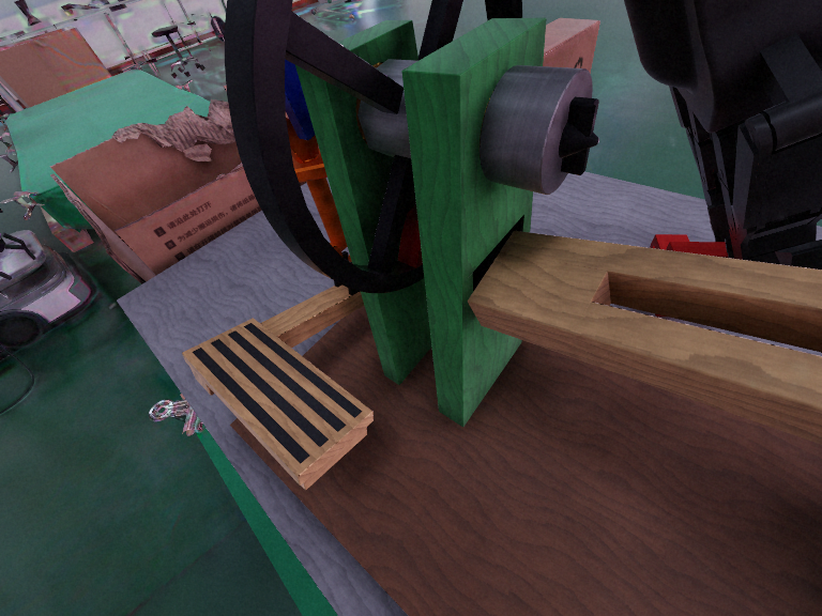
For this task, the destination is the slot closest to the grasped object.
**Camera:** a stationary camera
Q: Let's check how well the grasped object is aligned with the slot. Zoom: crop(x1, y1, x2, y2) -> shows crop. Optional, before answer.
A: crop(372, 120, 822, 570)
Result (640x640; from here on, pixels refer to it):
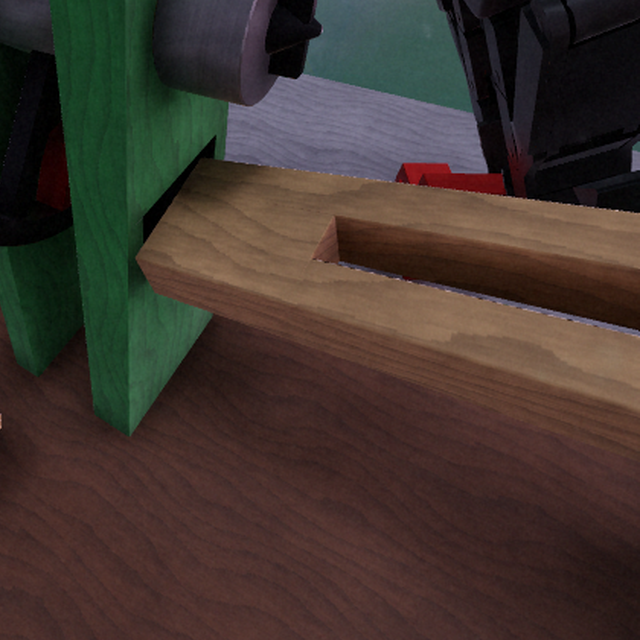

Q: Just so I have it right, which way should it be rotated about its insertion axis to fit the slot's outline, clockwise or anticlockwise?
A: Clockwise

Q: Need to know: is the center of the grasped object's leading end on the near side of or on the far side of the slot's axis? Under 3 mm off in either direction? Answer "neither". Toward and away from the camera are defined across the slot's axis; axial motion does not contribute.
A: neither

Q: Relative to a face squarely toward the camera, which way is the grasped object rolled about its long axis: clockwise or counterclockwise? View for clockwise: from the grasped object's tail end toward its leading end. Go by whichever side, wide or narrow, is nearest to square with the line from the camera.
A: clockwise

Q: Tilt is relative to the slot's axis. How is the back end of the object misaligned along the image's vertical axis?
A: Tilted up

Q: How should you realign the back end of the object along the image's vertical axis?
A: Tilt it down

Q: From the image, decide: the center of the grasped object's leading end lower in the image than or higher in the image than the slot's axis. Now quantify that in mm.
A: lower, 6.5 mm

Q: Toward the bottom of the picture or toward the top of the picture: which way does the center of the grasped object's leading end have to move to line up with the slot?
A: up

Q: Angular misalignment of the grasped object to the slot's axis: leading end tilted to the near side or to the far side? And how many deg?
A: far side, 10°

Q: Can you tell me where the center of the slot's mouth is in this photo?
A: [181, 199]

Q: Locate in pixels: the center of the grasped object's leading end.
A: [176, 224]

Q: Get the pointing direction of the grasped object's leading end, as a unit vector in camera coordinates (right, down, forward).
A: [-0.70, -0.26, 0.66]

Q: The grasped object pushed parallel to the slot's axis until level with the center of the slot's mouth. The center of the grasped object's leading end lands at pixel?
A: [169, 222]

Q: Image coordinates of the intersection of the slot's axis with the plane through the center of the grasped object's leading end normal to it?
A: [188, 201]
